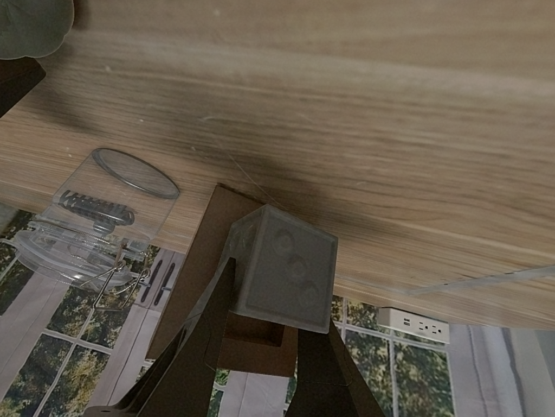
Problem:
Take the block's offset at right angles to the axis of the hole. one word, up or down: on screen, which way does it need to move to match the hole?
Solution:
down
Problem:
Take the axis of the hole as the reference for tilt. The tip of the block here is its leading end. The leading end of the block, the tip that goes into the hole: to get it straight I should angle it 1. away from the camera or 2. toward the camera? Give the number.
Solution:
1
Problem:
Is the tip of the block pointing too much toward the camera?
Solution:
Yes
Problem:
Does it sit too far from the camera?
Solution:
No.
